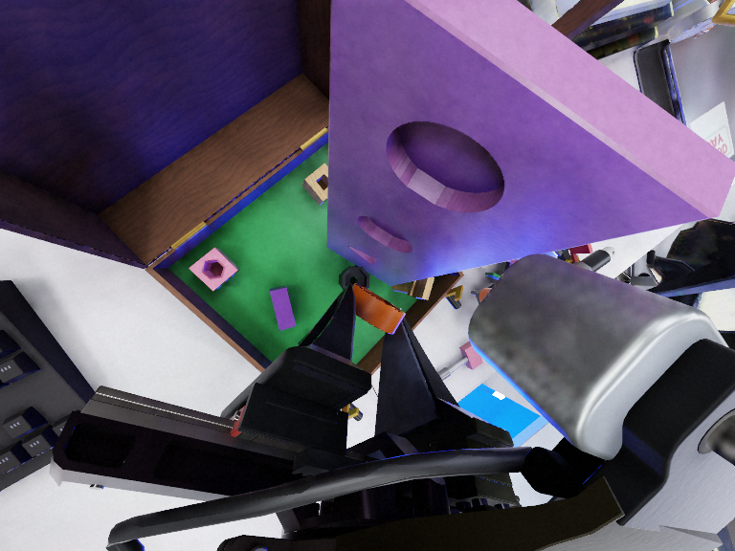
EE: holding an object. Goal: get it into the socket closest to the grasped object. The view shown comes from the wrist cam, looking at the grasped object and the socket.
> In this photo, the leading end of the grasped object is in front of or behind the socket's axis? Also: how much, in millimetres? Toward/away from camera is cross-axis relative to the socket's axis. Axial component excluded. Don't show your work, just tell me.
7 mm behind
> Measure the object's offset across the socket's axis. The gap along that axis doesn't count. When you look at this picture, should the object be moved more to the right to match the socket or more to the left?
left
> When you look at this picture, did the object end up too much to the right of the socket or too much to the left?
right
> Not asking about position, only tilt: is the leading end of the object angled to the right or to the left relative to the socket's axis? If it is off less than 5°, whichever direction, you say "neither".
neither
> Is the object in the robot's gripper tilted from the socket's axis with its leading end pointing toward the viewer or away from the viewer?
toward
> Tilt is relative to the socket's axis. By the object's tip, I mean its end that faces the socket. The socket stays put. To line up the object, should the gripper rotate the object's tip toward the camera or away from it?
Rotate the tip 9° away from the camera.
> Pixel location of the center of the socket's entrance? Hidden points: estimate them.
(384, 235)
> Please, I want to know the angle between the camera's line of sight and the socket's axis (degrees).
73
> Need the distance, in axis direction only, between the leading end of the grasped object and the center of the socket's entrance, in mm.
30
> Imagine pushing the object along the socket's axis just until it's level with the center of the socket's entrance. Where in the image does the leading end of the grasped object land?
(406, 252)
